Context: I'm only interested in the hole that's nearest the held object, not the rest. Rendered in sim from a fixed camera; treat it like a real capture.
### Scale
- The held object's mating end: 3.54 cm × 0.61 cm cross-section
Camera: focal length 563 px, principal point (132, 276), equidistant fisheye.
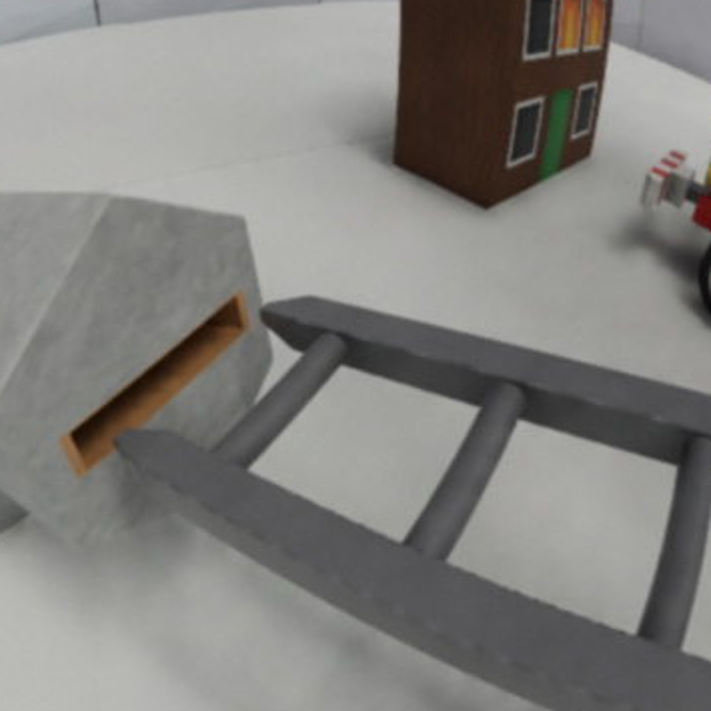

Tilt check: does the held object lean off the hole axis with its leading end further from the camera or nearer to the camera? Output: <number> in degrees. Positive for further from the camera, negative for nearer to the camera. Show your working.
If it were straight, the held object would be seen about 52° from end-on
It's seen about 51° from end-on
Its rear end leans 52 - 51 = 1° nearer to the camera, so its leading end points further from the camera
Final answer: 1
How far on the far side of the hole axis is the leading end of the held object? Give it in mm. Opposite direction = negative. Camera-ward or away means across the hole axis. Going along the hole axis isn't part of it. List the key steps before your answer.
Leading end at (198, 370), hole at (168, 376)
Gap along the axis ≈ 7.3 mm
Pushed straight in, it lands at (160, 358)
Its miss has a component of 13.3 px nearer to the camera
Scale that way ≈ 4.55 px/mm
Offset = 13.3 / 4.55 = 2.9 mm
Final answer: -2.9
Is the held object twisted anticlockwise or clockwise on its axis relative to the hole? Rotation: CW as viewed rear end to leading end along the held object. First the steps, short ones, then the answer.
Across its leading end, its midline runs from (111, 446) to (269, 306)
Matched to the hole, that would run from (109, 442) to (269, 310)
So it's rolled about 3° anticlockwise
Final answer: anticlockwise
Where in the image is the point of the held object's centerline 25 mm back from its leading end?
(361, 433)
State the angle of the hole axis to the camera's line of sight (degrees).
49 degrees
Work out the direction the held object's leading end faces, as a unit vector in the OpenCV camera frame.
[-0.63, -0.17, 0.75]
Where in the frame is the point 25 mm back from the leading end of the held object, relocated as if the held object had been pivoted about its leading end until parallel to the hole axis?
(367, 421)
